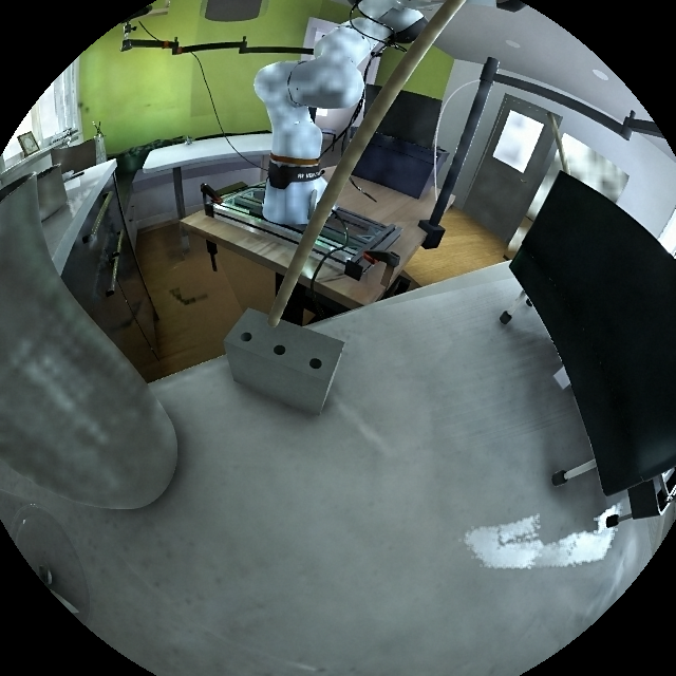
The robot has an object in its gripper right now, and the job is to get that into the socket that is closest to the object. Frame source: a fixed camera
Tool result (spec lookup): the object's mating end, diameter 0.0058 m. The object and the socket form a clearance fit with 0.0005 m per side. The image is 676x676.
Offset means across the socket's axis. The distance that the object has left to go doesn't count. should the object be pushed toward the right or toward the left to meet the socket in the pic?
toward the right
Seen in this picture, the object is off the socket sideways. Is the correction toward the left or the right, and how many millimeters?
Toward the right, 4.1 mm
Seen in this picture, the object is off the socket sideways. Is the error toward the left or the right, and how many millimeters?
Toward the left, 4.1 mm
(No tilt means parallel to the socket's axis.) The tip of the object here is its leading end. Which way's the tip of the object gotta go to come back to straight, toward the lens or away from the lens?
Away
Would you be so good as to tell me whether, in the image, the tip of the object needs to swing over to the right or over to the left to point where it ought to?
It needs to swing 17.4° over to the right.
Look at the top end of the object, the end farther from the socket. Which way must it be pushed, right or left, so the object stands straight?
Left
